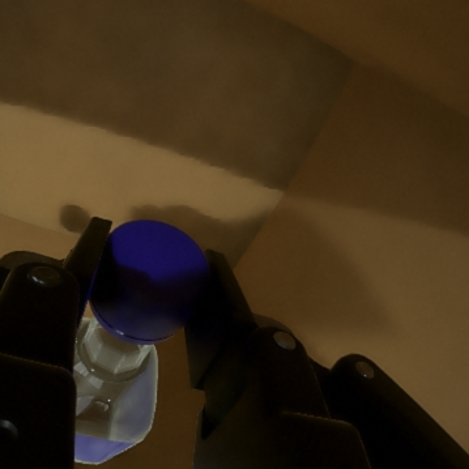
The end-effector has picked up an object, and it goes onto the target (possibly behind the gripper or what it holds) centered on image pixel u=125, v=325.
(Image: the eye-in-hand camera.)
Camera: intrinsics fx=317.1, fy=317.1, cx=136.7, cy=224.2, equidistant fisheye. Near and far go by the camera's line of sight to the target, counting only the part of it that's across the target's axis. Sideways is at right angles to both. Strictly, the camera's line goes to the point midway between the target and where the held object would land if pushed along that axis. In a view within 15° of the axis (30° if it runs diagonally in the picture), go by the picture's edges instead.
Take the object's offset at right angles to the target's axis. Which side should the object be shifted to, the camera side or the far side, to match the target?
The far side, 5.6 mm.
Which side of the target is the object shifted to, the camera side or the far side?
The camera side, 5.6 mm.
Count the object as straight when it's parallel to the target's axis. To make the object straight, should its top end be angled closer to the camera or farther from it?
It should be angled farther from the camera.
